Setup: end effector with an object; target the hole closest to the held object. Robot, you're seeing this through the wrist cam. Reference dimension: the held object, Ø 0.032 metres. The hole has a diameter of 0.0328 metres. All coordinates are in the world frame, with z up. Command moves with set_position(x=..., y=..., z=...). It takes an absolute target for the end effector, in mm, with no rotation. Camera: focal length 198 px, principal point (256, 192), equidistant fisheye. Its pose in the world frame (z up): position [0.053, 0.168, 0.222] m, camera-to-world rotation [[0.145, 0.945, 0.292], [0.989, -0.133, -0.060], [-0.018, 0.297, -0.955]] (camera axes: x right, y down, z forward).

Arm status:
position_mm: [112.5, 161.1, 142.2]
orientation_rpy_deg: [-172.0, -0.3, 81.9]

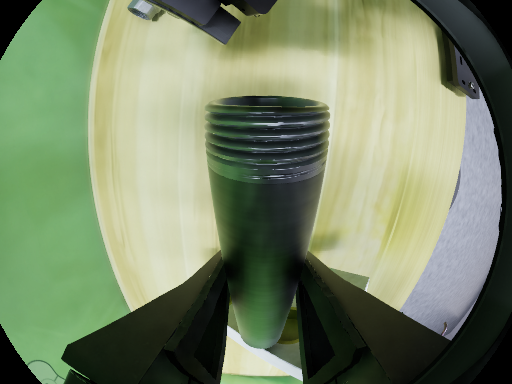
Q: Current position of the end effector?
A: [112.5, 161.1, 142.2]
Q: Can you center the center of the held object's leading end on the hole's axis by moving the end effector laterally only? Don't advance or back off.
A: set_position(x=112.5, y=182.5, z=135.2)
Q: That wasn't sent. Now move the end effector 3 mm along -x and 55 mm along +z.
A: set_position(x=109.5, y=161.1, z=197.2)
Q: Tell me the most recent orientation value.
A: [-172.0, -0.3, 81.9]
